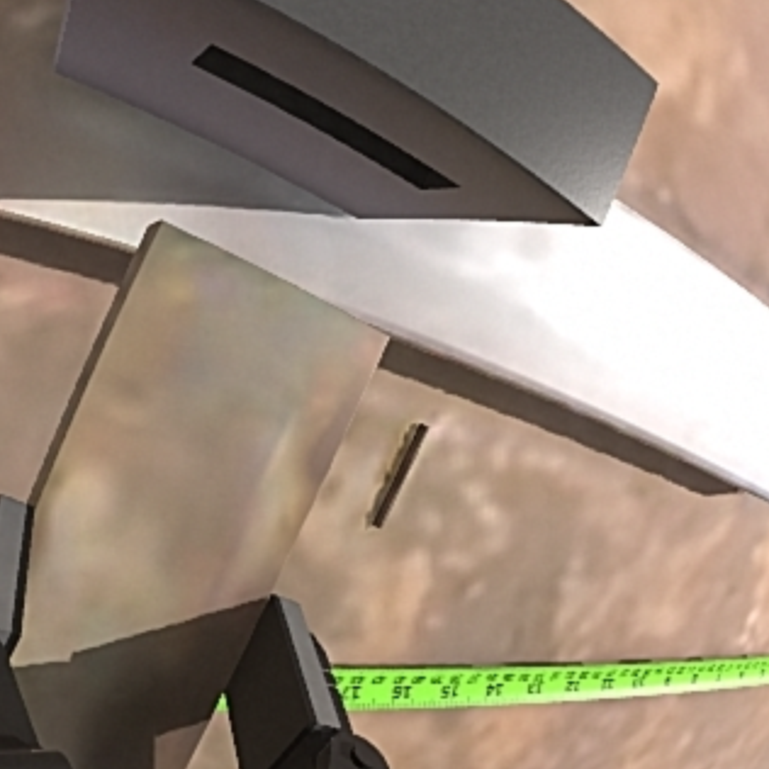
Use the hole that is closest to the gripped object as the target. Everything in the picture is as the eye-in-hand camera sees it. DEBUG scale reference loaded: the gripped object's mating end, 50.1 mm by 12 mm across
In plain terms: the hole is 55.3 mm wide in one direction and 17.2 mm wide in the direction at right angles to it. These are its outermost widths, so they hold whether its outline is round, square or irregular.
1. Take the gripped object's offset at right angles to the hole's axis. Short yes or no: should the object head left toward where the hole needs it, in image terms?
Yes

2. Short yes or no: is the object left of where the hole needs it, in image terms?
No

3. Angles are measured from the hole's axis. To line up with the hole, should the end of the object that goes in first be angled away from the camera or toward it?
toward

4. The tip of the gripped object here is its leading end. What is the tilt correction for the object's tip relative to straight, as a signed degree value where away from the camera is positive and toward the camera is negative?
-5°

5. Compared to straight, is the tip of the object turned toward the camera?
No
